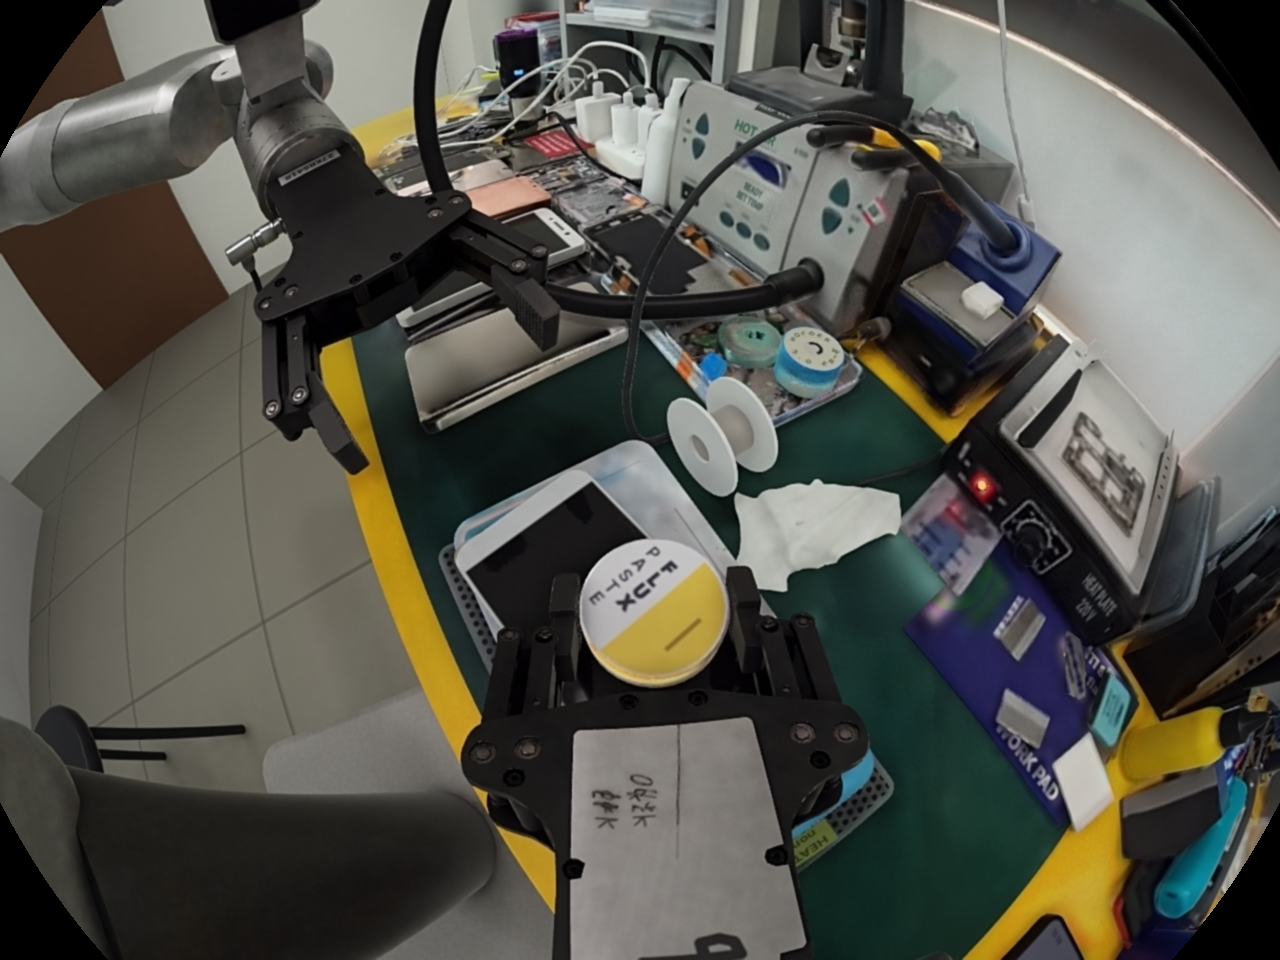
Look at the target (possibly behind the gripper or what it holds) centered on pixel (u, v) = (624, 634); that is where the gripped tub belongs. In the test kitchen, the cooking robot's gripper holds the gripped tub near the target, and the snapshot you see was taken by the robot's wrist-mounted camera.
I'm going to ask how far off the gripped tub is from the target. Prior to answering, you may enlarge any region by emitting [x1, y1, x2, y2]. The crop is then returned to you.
[260, 190, 1030, 960]
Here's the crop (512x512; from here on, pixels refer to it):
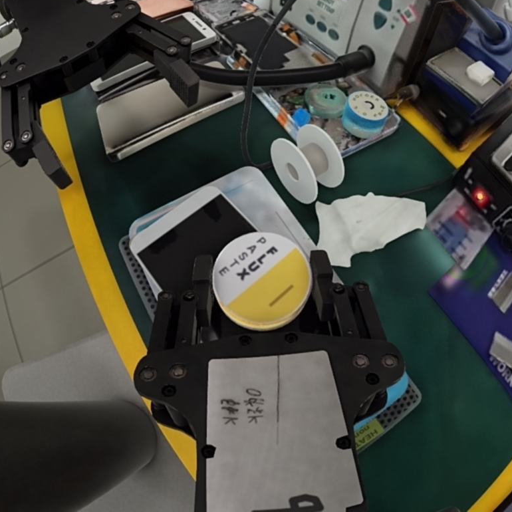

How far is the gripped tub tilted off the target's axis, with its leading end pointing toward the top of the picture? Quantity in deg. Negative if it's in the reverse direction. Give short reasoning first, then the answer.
Leading end at (262, 285)
10 mm back along its center line: (262, 279)
If it were straight, that would be at (262, 280)
The difference has a component of 0.7 px toward the top of the picture
At about 1.91 px/mm, that's 0.7 / 1.91 = 0.4 mm
Its upper end leans asin(0.4 / 10) = 2° that way, so its leading end points toward the bottom of the picture
Answer: -2

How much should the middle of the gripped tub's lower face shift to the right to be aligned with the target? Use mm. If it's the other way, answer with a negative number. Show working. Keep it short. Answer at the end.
Leading end at (262, 285), target at (242, 295)
Gap along the axis ≈ 3.8 mm
Pushed straight on, it lands at (261, 287)
Its miss has a component of 19.4 px to the right
Scale that way ≈ 1.88 px/mm
Offset = 19.4 / 1.88 = 10.3 mm
Answer: -10.3

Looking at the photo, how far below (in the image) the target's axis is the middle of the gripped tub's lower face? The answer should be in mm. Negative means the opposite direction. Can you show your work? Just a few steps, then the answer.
Leading end at (262, 285), target at (242, 295)
Gap along the axis ≈ 3.8 mm
Pushed straight on, it lands at (261, 287)
Its miss has a component of 8.1 px toward the top of the picture
Scale that way ≈ 1.79 px/mm
Offset = 8.1 / 1.79 = 4.5 mm
Answer: -4.5
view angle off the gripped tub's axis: 18°
